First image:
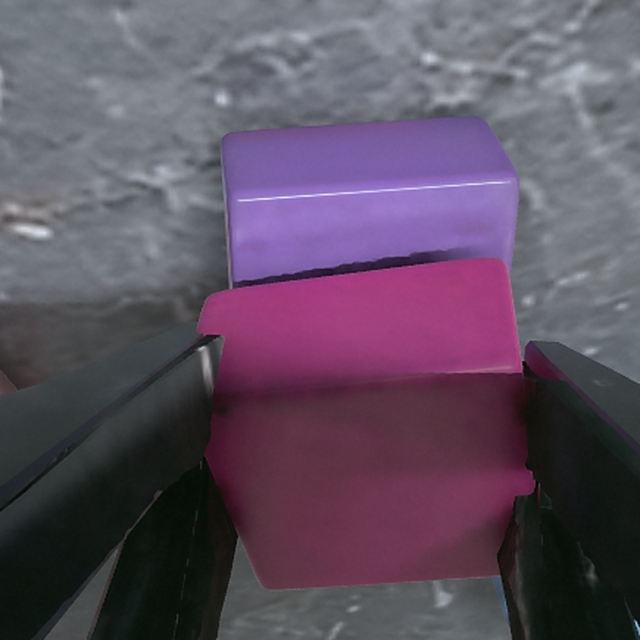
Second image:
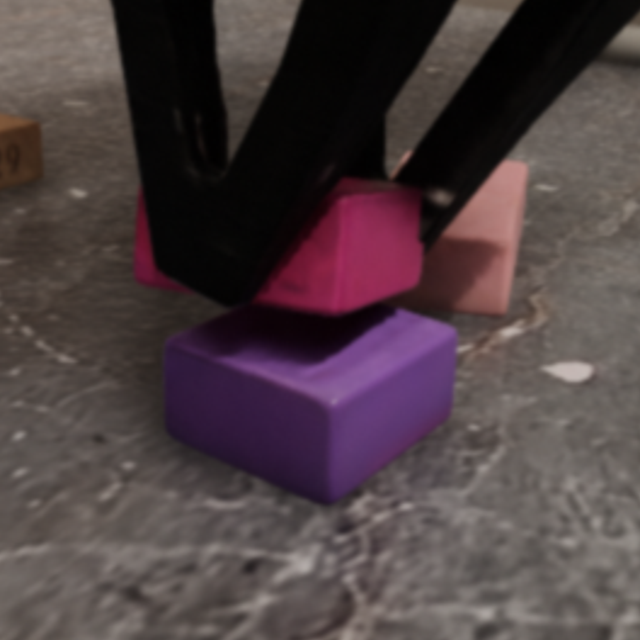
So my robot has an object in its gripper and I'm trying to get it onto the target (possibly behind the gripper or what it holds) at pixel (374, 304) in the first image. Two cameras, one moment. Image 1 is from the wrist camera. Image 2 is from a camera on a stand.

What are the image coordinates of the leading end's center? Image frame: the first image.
(377, 378)
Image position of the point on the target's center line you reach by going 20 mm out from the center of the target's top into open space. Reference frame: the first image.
(414, 434)
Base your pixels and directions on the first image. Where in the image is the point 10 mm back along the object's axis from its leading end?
(376, 451)
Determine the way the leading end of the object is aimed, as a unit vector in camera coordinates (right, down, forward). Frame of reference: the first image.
[0.08, -0.60, 0.80]
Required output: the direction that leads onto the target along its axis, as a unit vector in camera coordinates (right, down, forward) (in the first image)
[-0.12, -0.52, 0.85]
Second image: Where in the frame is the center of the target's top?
(316, 330)
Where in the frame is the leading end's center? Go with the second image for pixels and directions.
(284, 286)
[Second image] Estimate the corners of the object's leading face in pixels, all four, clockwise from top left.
(128, 285), (243, 262), (421, 288), (338, 319)
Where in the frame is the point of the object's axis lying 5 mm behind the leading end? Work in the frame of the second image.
(287, 251)
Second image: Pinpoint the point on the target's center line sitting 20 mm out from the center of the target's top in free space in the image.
(320, 192)
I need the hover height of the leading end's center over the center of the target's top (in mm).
4.8
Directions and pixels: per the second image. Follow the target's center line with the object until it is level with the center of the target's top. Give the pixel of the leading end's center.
(283, 318)
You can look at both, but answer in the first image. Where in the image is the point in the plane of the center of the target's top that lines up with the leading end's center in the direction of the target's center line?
(369, 350)
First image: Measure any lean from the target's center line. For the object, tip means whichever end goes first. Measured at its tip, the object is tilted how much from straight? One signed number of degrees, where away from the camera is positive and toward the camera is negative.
-3°
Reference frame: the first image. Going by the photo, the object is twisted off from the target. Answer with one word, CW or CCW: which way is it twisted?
CCW
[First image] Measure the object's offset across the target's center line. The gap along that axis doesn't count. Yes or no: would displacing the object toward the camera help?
Yes
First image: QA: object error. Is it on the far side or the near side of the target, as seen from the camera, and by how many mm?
Far side, 5.9 mm
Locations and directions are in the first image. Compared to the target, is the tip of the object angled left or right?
Right.
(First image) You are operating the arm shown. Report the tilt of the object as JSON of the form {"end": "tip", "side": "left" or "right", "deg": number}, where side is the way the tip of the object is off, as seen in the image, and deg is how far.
{"end": "tip", "side": "right", "deg": 12}
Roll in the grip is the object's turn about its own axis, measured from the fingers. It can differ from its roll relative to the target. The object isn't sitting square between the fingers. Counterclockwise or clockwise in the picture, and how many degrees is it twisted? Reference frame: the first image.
Counterclockwise, 11°
